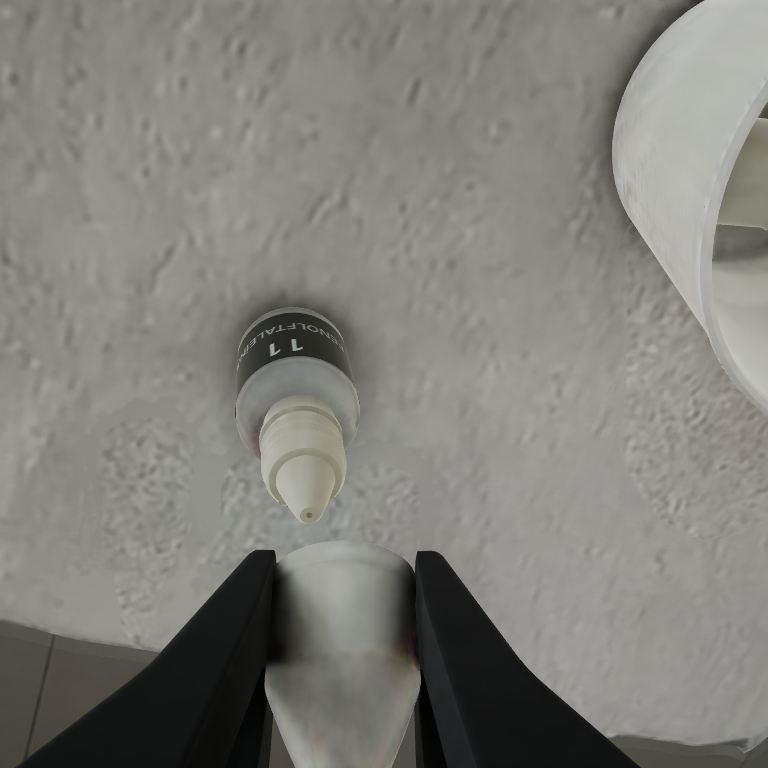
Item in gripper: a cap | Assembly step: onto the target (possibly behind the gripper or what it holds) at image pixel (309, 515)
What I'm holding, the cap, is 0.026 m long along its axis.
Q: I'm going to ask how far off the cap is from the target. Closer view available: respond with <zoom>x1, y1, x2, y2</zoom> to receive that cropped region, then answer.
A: <zoom>90, 338, 520, 768</zoom>
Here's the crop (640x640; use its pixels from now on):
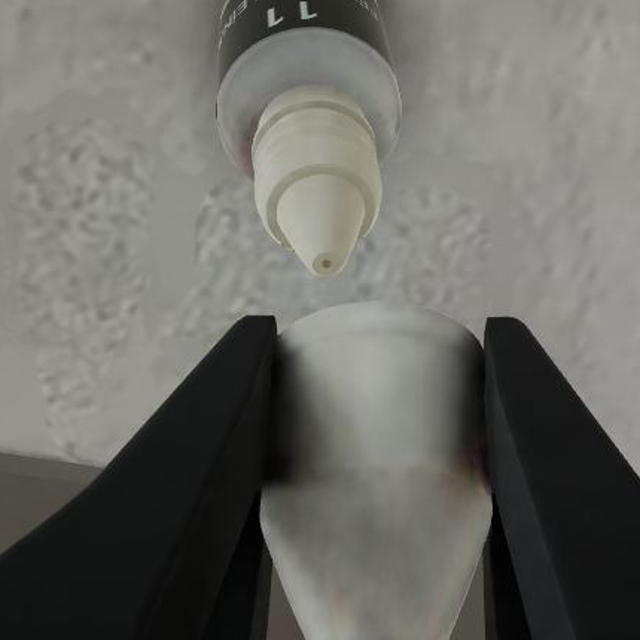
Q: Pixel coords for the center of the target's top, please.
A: [326, 264]
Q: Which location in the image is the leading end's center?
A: [374, 363]
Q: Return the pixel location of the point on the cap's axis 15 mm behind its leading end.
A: [377, 527]
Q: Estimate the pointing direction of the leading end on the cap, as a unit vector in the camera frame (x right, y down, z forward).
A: [-0.05, -0.71, 0.71]
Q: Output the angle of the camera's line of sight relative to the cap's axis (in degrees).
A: 58
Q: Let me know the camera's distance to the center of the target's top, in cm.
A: 12.8 cm
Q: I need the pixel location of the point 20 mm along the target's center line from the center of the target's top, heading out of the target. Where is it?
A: [333, 403]
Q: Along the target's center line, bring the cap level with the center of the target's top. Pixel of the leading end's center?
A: [364, 261]
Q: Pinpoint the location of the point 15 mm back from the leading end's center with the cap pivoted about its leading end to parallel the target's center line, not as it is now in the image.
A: [387, 490]
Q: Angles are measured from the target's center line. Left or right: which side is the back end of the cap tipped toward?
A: Left
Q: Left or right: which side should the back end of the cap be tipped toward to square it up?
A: Right
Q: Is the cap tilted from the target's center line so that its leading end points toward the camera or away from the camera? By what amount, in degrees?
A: 18 degrees toward
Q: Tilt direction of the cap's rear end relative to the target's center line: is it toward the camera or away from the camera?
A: Away
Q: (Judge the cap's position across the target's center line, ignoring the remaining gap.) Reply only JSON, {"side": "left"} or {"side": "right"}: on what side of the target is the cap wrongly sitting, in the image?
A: {"side": "right"}
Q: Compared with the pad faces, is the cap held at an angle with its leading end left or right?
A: Left
